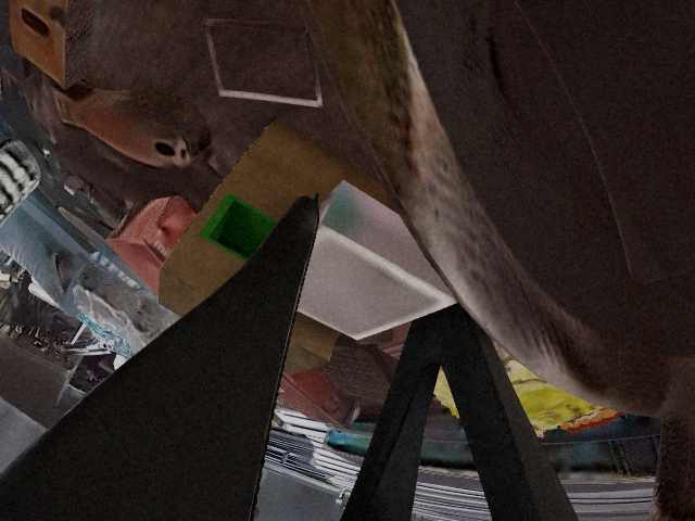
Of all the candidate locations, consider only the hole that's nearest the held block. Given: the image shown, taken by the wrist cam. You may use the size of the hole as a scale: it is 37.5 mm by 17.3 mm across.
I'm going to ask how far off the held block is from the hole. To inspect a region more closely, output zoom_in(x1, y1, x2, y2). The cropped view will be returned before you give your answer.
zoom_in(170, 80, 540, 450)
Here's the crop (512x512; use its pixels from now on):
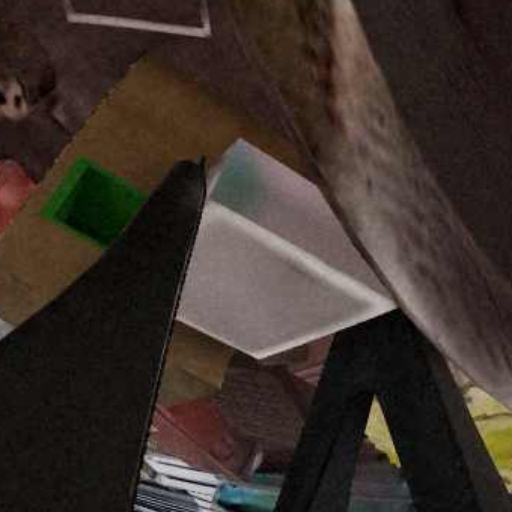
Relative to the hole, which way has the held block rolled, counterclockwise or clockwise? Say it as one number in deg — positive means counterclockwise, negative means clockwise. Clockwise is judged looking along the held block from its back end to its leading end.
-1
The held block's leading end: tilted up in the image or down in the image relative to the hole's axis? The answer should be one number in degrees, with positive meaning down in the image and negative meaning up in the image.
-2
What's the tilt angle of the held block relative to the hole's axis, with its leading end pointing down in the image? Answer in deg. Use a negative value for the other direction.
-2
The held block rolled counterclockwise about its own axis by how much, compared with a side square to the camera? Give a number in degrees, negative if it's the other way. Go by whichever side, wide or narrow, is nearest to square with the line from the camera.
30
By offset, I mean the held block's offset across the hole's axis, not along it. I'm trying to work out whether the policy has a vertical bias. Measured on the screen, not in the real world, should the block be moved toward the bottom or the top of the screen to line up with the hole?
Top
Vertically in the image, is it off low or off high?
Low
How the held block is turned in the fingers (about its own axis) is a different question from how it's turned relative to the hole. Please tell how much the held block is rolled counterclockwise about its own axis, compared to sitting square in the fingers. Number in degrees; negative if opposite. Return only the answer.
-4
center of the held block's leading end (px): (201,303)
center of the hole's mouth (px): (139,230)
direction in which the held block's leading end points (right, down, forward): [-0.49, 0.36, 0.79]
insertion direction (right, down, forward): [-0.48, 0.39, 0.79]
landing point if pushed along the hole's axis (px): (191,310)
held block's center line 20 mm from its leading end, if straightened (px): (244,271)
